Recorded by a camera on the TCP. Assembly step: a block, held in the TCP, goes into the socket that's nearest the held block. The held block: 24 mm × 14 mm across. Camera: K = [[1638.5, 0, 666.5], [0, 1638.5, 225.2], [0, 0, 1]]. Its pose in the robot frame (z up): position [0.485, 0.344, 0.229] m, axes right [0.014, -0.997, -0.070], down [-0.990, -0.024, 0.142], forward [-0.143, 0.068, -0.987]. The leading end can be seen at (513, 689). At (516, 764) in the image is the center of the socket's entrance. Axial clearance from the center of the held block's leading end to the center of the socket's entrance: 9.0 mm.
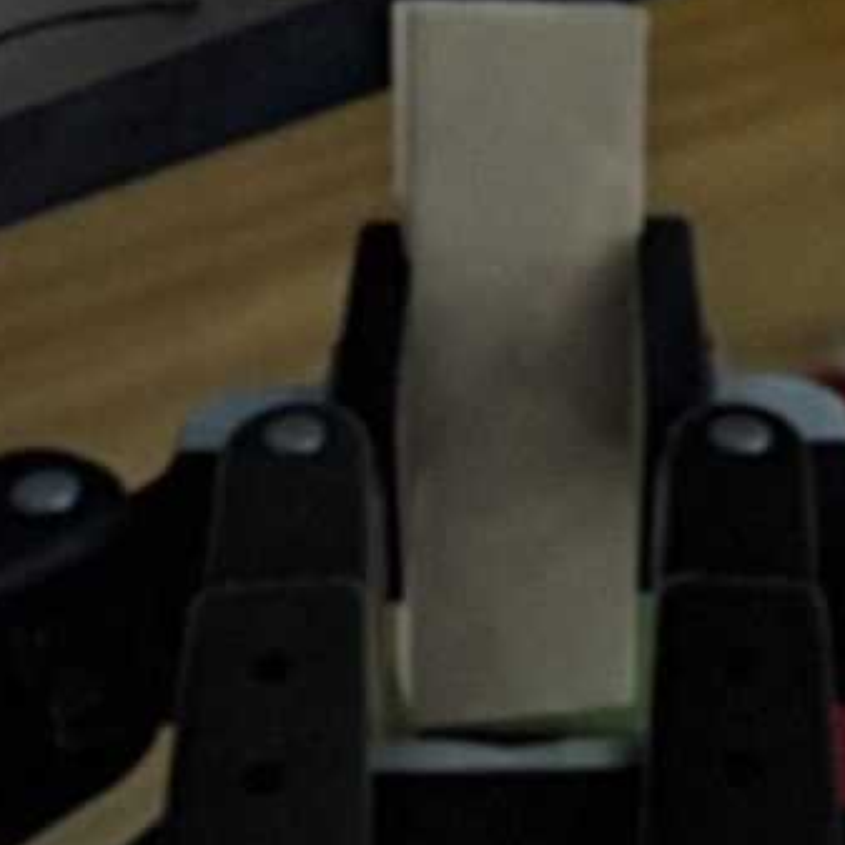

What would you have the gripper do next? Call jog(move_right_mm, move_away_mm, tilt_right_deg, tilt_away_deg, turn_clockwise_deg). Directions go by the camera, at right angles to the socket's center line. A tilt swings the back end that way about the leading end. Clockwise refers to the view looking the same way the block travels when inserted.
jog(0.3, 0.4, 0, 2, 18)
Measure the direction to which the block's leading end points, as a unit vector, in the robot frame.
[-1.00, 0.01, -0.03]
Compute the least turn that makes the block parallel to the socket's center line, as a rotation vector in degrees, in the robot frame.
[0, 2, 0]
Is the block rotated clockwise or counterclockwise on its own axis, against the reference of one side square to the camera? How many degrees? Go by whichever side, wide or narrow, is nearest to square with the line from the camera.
9.7° counterclockwise
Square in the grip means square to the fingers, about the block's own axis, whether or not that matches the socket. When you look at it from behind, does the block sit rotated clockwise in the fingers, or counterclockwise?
counterclockwise
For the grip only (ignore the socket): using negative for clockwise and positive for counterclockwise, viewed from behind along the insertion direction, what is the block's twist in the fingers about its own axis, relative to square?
10.9°
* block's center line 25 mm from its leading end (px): (514, 471)
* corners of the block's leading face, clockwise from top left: (397, 672), (605, 653), (634, 707), (411, 729)
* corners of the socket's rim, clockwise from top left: (416, 728), (636, 736), (626, 803), (387, 793)
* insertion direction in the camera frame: [-0.01, 0.99, 0.14]
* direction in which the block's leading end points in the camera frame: [-0.02, 0.99, 0.17]
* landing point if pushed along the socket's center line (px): (513, 766)
